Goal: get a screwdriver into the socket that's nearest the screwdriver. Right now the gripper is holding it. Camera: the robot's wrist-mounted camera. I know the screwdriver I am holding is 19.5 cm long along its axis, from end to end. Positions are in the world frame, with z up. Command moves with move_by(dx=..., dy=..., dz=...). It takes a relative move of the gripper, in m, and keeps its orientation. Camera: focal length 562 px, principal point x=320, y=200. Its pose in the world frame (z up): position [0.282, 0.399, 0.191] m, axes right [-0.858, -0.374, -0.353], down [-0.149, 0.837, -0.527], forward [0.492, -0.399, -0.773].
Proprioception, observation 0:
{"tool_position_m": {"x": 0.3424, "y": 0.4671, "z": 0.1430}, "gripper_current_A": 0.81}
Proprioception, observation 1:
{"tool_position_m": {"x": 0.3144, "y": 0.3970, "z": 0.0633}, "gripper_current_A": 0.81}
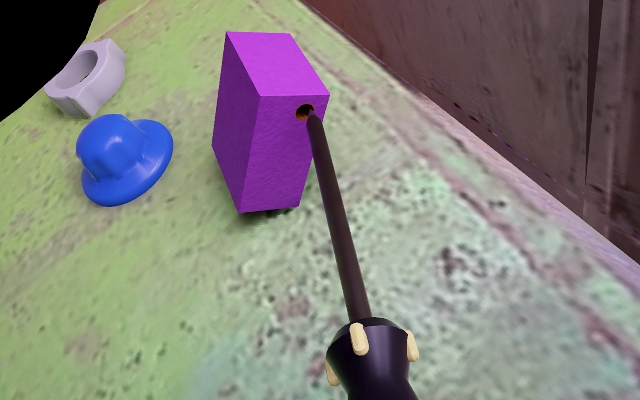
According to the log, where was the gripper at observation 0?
{"x": 0.3424, "y": 0.4671, "z": 0.1430}
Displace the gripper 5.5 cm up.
move_by(dx=0.0000, dy=0.0000, dz=0.0550)
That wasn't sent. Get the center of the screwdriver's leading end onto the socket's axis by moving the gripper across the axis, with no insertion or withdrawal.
move_by(dx=0.0016, dy=0.0017, dz=-0.0036)
